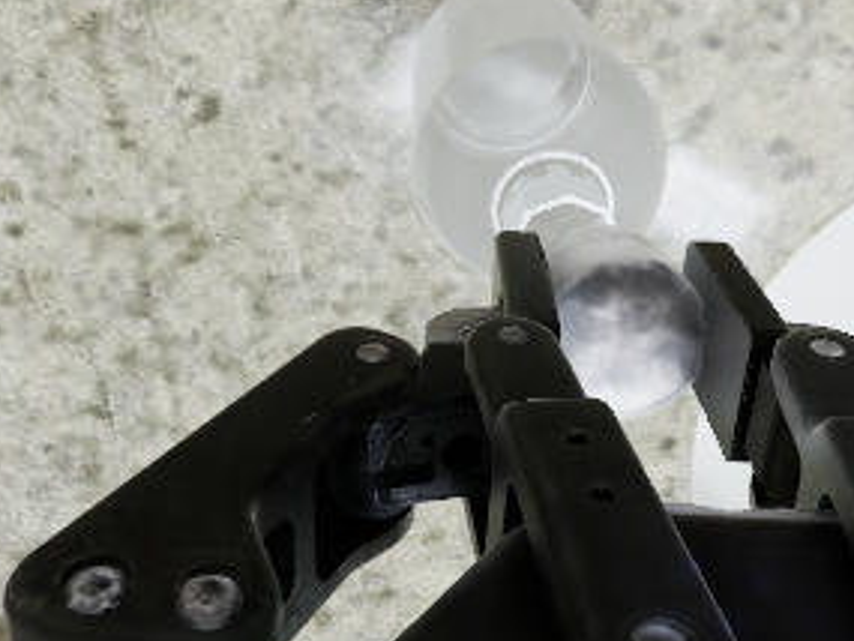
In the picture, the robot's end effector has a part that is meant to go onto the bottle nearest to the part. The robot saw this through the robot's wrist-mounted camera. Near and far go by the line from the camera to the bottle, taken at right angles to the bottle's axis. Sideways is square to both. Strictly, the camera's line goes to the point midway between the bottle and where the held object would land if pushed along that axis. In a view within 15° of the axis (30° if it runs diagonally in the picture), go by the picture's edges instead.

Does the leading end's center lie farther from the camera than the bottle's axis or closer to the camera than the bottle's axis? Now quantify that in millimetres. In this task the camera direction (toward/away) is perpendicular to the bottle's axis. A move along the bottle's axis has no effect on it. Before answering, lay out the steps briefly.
Leading end at (600, 300), bottle at (565, 248)
Gap along the axis ≈ 20.5 mm
Pushed straight on, it lands at (583, 254)
Its miss has a component of 11.8 px farther from the camera
Scale that way ≈ 4.47 px/mm
Offset = 11.8 / 4.47 = 2.6 mm
So: 2.6 mm farther
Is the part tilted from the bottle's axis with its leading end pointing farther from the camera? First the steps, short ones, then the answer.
If it were straight, the part would be seen about 28° from end-on
It's seen about 20° from end-on
Its rear end leans 28 - 20 = 8° closer to the camera, so its leading end points farther from the camera
So: yes
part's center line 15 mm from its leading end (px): (614, 328)
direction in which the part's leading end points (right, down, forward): [0.06, -0.24, 0.97]
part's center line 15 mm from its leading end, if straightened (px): (615, 340)
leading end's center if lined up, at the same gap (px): (580, 293)
